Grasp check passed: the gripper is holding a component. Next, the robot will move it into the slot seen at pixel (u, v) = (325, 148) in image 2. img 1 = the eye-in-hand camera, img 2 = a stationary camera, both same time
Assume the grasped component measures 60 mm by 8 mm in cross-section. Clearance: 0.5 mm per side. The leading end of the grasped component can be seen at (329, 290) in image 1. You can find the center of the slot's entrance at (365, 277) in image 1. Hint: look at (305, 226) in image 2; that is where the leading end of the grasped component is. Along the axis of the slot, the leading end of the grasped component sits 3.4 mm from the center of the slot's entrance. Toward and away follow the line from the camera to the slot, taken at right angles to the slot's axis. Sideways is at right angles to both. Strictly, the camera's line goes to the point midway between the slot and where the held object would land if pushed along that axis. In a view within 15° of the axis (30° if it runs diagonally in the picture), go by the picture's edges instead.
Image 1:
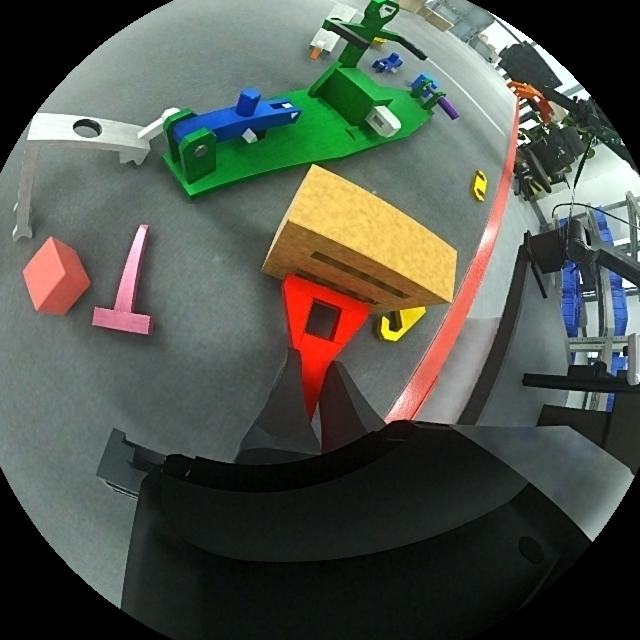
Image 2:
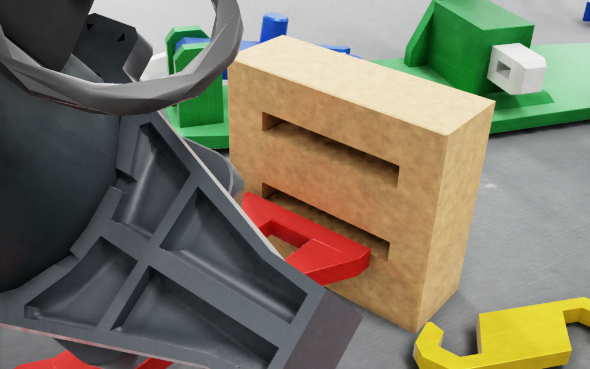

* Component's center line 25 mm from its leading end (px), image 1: (319, 327)
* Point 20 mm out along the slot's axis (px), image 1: (356, 313)
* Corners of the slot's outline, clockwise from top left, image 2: (262, 111), (399, 165), (396, 189), (262, 132)
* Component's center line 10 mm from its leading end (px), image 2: (289, 237)
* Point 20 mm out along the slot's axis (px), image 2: (290, 169)
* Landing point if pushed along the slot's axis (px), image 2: (311, 222)
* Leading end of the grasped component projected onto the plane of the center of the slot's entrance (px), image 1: (331, 286)
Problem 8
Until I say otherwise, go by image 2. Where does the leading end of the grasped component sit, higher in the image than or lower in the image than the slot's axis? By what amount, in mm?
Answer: 20.4 mm lower
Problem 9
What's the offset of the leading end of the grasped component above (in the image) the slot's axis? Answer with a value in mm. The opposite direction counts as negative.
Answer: -20.4
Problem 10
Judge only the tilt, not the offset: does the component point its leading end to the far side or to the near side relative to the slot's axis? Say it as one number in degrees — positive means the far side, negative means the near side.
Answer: 0
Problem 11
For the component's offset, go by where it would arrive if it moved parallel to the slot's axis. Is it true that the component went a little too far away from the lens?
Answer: Yes
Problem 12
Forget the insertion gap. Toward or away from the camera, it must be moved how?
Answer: Toward the camera
